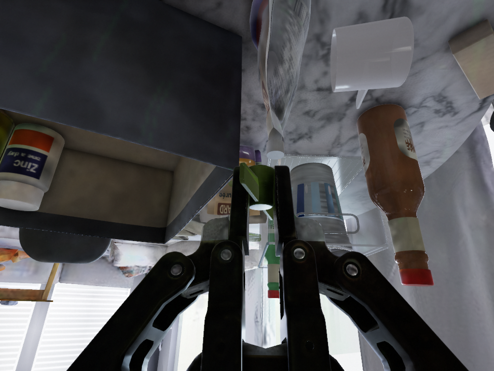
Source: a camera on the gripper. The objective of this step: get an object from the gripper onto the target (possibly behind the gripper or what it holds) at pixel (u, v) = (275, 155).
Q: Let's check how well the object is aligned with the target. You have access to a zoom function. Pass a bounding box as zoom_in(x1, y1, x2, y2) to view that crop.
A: zoom_in(200, 120, 320, 240)
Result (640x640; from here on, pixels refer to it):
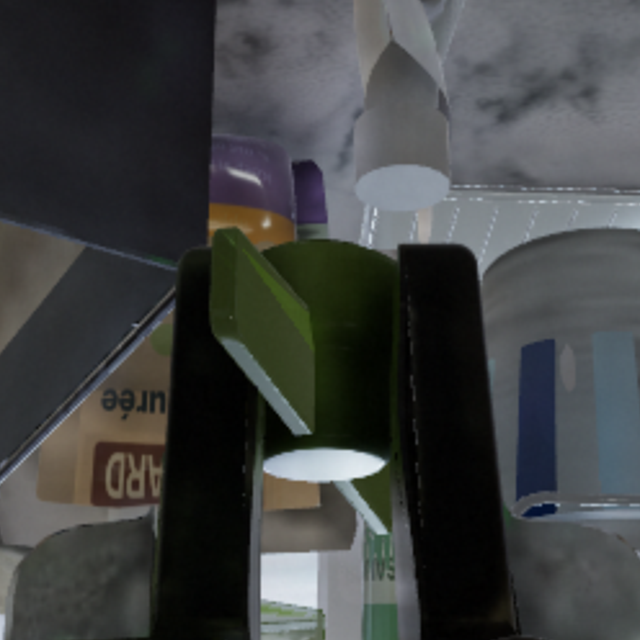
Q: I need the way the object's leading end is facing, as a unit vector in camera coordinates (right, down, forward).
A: [0.01, -0.93, 0.36]
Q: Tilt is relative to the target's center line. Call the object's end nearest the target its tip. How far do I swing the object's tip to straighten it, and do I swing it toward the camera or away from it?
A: 2°, away from the camera
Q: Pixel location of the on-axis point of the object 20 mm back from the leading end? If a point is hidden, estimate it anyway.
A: [318, 461]
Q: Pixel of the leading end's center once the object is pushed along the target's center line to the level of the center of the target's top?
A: [318, 171]
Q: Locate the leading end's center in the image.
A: [317, 266]
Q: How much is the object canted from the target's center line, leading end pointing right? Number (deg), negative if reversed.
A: -1
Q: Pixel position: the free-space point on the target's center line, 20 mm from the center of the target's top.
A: [405, 368]
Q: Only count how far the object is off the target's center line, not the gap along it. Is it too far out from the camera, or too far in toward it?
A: Too far in toward the camera, 4 mm.
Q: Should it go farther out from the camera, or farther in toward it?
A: Farther out from the camera, 4 mm.
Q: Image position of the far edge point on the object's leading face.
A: [319, 300]
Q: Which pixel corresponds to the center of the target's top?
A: [402, 189]
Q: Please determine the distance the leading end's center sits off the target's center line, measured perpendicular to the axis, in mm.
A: 9 mm
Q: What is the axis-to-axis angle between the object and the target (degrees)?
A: 2°
